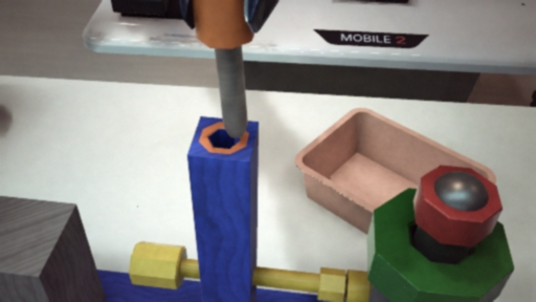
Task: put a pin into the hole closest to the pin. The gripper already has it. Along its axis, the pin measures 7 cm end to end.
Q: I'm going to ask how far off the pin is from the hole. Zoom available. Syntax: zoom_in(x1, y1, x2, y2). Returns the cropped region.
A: zoom_in(160, 40, 290, 170)
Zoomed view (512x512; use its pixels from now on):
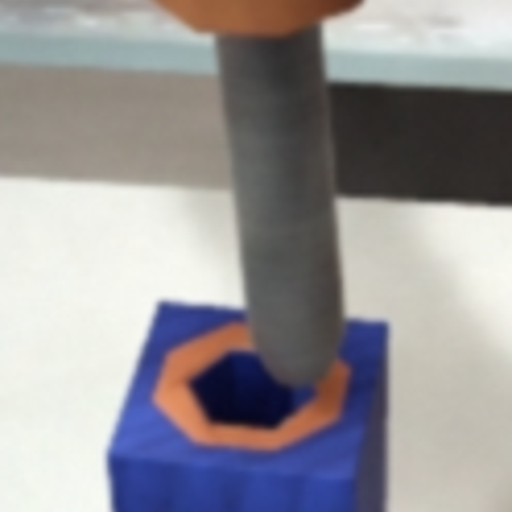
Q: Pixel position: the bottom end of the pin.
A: (301, 369)
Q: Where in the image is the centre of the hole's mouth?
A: (252, 384)
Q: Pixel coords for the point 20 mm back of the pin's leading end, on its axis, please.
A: (285, 208)
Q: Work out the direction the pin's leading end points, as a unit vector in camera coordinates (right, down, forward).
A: [0.04, 0.77, 0.64]
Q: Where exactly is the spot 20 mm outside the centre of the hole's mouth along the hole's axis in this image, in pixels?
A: (245, 233)
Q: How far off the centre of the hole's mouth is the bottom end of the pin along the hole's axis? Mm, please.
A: 6.0 mm
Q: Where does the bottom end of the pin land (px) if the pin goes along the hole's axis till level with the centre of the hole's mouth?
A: (302, 412)
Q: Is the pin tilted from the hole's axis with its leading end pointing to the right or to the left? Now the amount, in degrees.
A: right, 3°
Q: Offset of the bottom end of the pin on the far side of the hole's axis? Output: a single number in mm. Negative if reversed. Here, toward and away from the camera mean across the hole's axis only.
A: -4.7
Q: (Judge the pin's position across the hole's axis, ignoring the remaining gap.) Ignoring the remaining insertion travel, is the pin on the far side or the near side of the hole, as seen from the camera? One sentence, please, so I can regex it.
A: It is on the near side.
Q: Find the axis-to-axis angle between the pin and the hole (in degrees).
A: 4°
